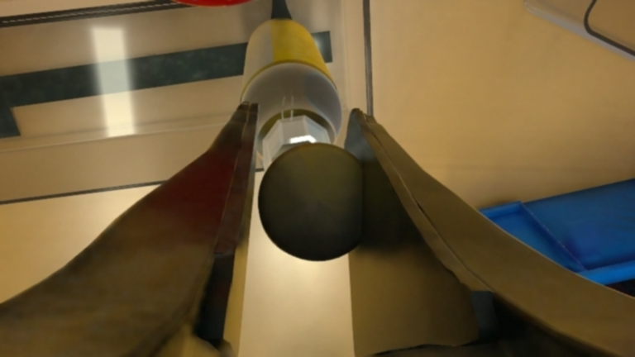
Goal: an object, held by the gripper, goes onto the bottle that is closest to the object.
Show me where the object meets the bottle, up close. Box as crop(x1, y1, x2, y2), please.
crop(230, 70, 470, 310)
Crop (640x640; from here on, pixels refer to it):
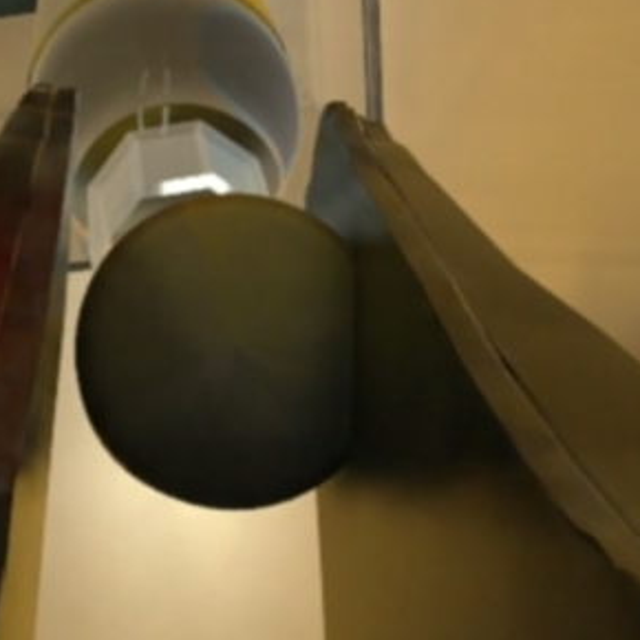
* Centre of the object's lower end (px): (215, 365)
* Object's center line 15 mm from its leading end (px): (231, 351)
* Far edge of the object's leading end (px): (248, 500)
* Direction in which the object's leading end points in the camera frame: [-0.11, 0.14, 0.98]
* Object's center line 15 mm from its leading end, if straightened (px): (231, 454)
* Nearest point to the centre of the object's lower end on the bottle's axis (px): (197, 322)

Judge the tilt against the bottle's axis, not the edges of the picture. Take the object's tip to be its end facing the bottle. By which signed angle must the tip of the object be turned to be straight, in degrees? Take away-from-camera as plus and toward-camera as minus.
-36°

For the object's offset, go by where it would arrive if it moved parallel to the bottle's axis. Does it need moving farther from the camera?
No.

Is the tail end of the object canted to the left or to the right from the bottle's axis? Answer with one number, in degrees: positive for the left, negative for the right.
-6

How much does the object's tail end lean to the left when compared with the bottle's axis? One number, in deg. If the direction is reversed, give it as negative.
-6

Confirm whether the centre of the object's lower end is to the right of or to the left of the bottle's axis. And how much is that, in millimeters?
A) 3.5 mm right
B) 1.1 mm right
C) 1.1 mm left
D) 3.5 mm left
B

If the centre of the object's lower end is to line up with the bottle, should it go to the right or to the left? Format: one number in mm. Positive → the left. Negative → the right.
1.1
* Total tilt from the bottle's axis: 36 deg
